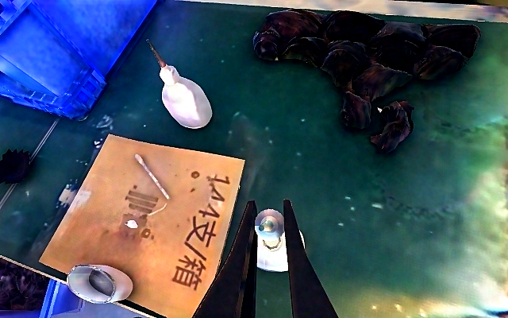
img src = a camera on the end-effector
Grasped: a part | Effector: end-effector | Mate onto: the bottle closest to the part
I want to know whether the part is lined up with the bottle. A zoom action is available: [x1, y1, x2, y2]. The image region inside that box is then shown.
[230, 180, 330, 280]
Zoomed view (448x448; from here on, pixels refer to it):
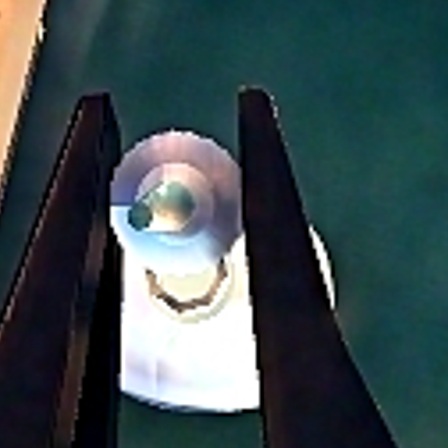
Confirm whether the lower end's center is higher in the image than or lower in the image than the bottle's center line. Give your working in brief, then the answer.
Lower end at [183, 200], bottle at [185, 268]
Gap along the axis ≈ 32.5 mm
Pushed straight on, it lands at [199, 236]
Its miss has a component of 31.4 px up in the image
Scale that way ≈ 6.98 px/mm
Offset = 31.4 / 6.98 = 4.5 mm
Answer: higher
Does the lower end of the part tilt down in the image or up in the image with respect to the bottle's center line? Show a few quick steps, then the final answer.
Lower end at [183, 200]
30 mm back along its center line: [159, 208]
If it were straight, that would be at [160, 149]
The difference has a component of 58.0 px down in the image
At about 10.24 px/mm, that's 58.0 / 10.24 = 5.7 mm
Its tail end leans asin(5.7 / 30) = 11° that way, so its lower end points up in the image
Answer: up
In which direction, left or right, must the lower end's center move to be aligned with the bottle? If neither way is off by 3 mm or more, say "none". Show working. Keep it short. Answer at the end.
Lower end at [183, 200], bottle at [185, 268]
Gap along the axis ≈ 32.5 mm
Pushed straight on, it lands at [199, 236]
Its miss has a component of 15.5 px right
Scale that way ≈ 6.72 px/mm
Offset = 15.5 / 6.72 = 2.3 mm
Answer: none
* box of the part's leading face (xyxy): [117, 133, 249, 269]
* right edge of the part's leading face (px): [249, 198]
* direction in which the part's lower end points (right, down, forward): [0.14, 0.22, 0.96]
